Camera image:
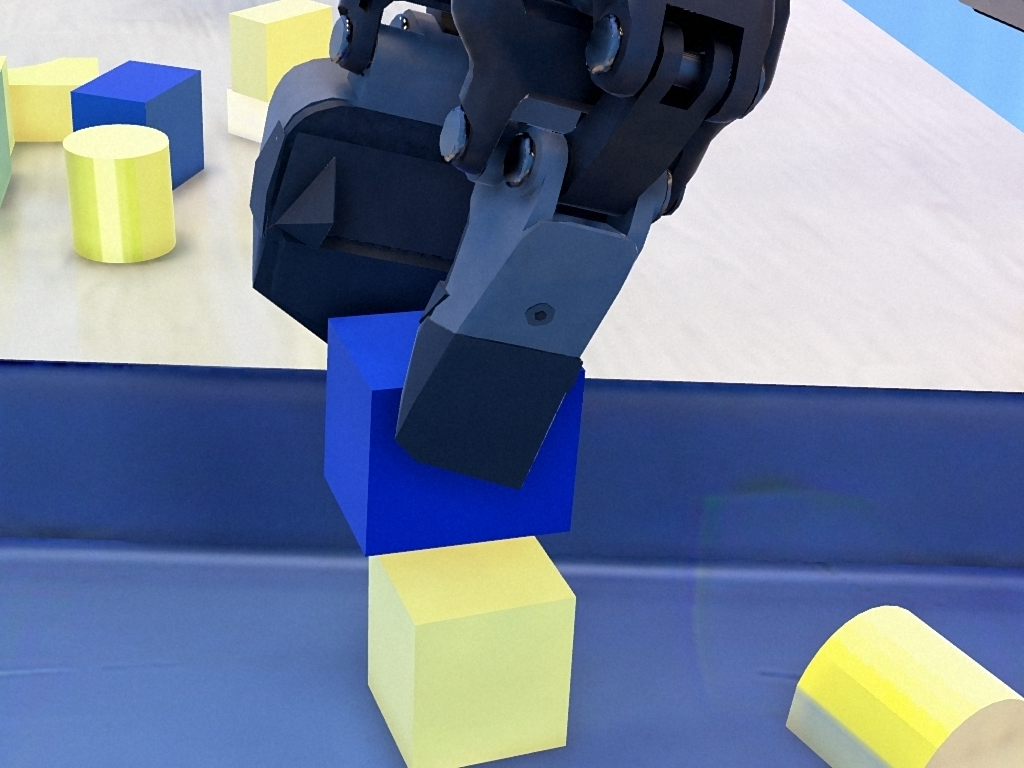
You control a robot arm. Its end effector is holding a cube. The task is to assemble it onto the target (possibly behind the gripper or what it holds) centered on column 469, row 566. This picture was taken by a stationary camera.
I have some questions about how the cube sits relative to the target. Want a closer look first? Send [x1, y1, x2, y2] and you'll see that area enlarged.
[210, 338, 640, 768]
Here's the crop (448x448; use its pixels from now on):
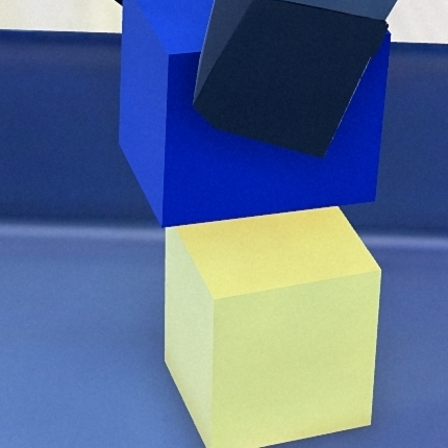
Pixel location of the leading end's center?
(244, 171)
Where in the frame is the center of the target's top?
(270, 238)
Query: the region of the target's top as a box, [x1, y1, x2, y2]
[163, 183, 382, 298]
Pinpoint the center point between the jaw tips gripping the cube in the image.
(224, 87)
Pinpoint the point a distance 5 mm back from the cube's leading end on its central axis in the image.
(246, 145)
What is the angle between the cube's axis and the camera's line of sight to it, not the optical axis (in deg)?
60°
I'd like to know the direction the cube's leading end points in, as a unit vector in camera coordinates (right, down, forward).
[-0.07, 0.89, 0.44]
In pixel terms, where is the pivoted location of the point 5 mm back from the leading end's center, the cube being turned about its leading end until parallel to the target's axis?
(245, 145)
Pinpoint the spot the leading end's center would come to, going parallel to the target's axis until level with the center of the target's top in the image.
(243, 225)
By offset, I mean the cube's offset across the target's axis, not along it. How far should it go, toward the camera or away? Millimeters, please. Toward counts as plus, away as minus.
+4 mm
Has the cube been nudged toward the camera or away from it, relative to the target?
Away from it
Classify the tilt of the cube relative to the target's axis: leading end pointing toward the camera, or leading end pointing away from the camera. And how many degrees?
0°
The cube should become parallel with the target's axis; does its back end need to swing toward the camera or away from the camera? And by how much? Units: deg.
0°
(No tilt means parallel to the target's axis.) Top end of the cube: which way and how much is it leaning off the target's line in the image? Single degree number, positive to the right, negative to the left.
2°
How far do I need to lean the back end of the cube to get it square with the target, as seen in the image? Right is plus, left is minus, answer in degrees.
-2°
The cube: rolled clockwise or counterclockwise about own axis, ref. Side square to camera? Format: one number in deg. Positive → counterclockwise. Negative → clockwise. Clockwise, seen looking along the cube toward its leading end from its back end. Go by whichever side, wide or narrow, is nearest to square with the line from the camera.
19
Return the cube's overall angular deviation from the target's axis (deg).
2°
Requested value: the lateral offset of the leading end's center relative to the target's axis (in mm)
6 mm
